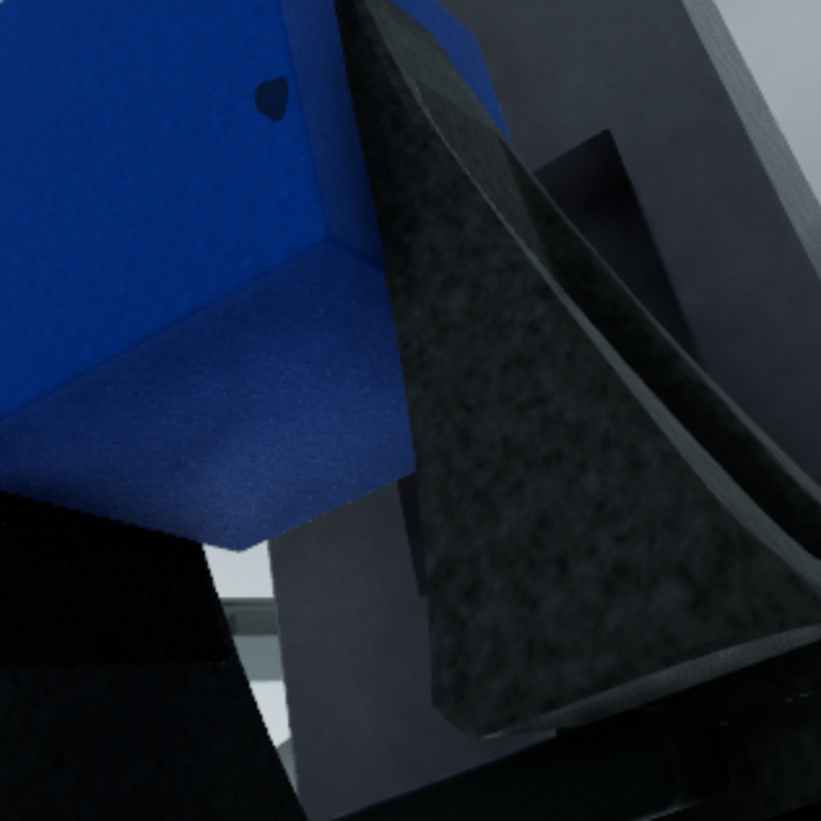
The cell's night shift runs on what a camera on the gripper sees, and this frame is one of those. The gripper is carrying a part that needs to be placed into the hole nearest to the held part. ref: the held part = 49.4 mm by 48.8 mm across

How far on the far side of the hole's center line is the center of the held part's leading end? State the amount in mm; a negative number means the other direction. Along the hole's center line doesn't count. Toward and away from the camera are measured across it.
-0.1

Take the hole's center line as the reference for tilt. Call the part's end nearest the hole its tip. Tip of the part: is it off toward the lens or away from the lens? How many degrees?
Away from the lens, 5°

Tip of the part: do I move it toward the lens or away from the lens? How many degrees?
Toward the lens, 5°

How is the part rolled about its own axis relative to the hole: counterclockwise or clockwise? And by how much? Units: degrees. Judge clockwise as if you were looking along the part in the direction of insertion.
0°

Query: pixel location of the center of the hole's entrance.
[518, 351]

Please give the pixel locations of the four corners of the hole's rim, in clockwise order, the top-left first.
[356, 277], [608, 127], [738, 452], [419, 599]

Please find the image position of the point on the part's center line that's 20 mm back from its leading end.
[268, 228]

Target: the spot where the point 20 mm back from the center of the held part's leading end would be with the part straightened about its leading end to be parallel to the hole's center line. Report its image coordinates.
[258, 227]

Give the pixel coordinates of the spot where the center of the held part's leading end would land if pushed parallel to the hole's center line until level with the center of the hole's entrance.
[517, 356]

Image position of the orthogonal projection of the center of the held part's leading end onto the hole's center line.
[368, 276]
